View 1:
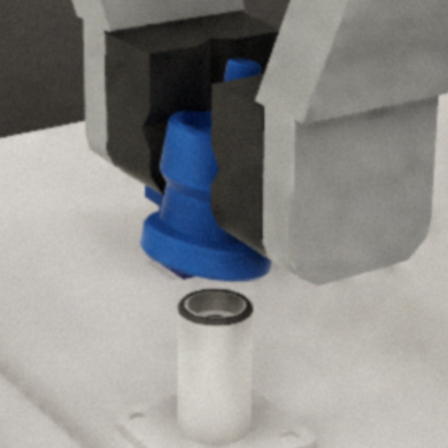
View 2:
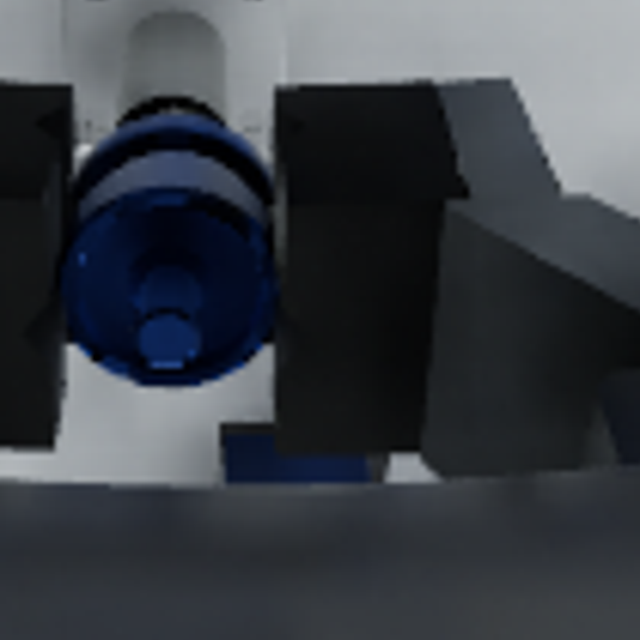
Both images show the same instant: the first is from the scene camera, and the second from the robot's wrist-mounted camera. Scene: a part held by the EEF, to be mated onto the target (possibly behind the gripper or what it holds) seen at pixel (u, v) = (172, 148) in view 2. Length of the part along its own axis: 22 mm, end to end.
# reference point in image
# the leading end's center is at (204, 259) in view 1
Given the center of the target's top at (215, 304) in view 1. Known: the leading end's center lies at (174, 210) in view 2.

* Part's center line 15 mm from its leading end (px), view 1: (231, 127)
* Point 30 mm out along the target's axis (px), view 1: (218, 45)
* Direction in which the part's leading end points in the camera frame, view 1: [-0.19, 0.96, 0.21]
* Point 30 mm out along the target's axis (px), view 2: (163, 413)
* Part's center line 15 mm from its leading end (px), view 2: (168, 291)
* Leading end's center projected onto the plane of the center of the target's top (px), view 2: (175, 168)
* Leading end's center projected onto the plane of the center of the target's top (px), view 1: (203, 308)
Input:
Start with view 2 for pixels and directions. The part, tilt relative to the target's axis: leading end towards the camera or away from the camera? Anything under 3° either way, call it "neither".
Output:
Away
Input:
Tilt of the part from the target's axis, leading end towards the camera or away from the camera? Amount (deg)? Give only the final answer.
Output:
13° away
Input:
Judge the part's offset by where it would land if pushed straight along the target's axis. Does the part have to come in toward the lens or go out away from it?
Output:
in
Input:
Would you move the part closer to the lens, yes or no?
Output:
Yes
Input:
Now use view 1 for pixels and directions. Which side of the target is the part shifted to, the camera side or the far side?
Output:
The camera side, 1.1 mm.
